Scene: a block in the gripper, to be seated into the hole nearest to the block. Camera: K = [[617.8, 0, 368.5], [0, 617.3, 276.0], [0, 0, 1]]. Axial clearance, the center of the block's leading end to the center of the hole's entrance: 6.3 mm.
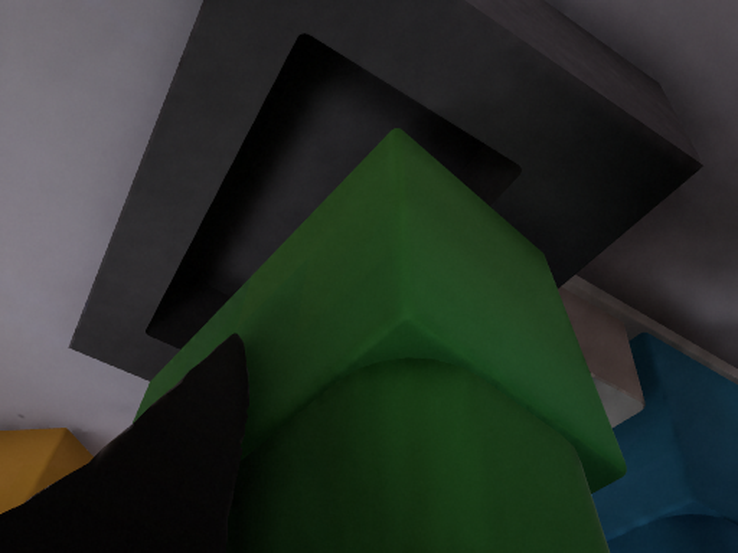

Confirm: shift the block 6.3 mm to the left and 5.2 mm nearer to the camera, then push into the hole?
Not yet. Tilt the block's back end 4 deg to the left and 8 deg further from the camera, pivoting on its leading end. Turn it 11 deg anticlockwise, as seen from its back end. Then make that move, and push it straight in.

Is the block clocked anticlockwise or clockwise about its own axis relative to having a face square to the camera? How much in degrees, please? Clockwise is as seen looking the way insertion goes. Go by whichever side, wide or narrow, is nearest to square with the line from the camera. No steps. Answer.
35 deg clockwise

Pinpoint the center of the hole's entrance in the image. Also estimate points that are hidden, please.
(303, 264)

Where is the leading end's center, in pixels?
(330, 324)

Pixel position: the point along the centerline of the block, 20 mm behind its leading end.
(320, 424)

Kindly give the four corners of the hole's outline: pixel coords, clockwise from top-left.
(301, 29), (525, 168), (305, 403), (143, 333)

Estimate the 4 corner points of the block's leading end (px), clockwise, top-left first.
(396, 124), (547, 255), (286, 459), (147, 383)

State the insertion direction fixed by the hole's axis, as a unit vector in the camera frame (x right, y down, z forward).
[0.11, -0.67, 0.74]

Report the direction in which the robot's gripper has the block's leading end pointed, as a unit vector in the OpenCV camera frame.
[0.01, -0.58, 0.81]

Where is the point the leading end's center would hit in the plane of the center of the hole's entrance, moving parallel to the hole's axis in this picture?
(336, 296)

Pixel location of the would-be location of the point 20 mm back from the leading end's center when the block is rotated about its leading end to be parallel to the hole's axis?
(307, 434)

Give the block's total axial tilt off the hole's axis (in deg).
9
